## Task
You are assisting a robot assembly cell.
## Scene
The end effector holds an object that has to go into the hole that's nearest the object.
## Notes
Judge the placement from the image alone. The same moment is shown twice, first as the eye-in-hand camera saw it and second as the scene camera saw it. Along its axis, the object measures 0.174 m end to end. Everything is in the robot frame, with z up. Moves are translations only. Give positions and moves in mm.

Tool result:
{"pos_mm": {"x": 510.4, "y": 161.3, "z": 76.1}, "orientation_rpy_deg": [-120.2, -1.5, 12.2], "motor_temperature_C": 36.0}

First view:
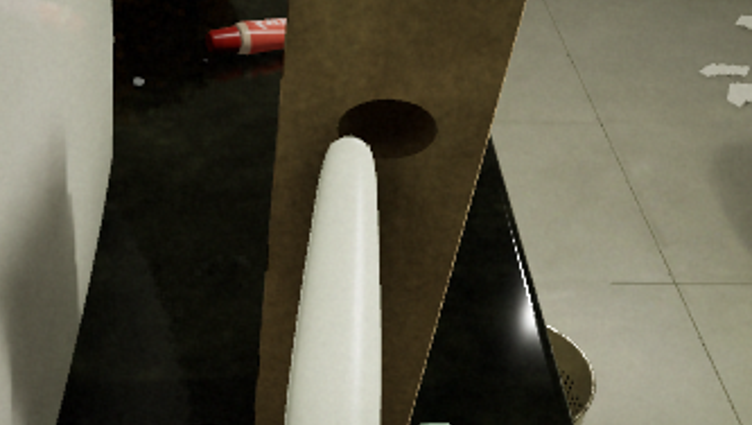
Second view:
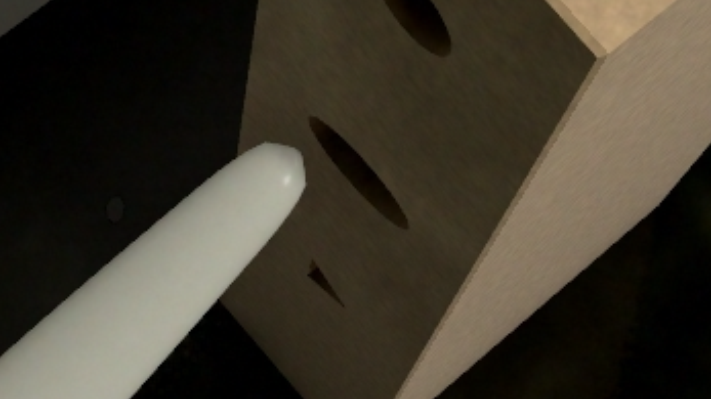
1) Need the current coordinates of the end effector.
{"x": 510.4, "y": 161.3, "z": 76.1}

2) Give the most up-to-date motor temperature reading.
36.0 C
